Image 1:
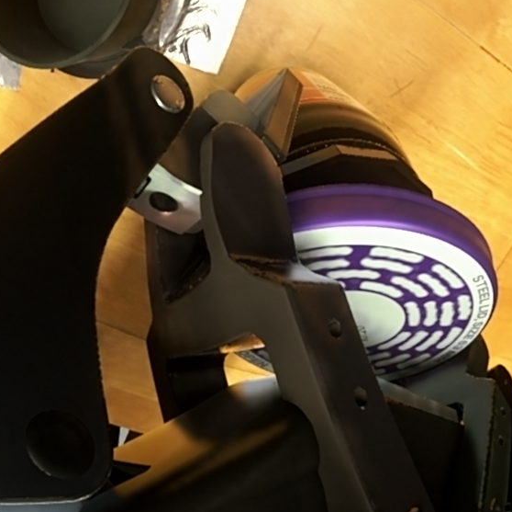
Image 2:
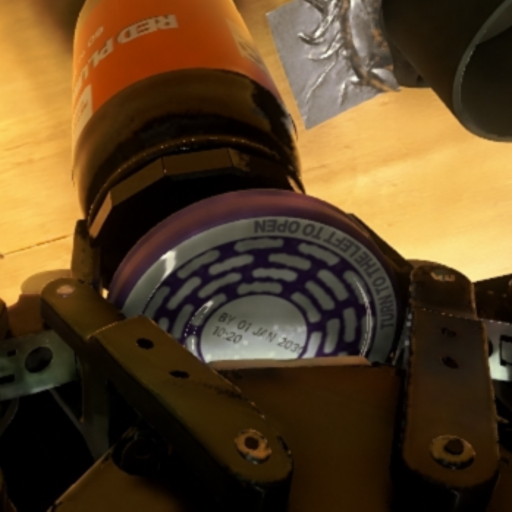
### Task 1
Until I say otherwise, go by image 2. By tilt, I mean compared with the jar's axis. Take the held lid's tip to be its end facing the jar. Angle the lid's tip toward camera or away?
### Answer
toward

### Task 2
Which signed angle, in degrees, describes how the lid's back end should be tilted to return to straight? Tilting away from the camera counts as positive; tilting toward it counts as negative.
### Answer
+19°

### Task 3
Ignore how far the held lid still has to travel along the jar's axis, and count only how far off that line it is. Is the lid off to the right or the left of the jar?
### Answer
It's off to the right.

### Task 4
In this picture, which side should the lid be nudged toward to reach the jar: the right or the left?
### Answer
It should be nudged toward the left.

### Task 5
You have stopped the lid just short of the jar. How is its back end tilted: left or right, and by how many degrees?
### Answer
Right, 5°
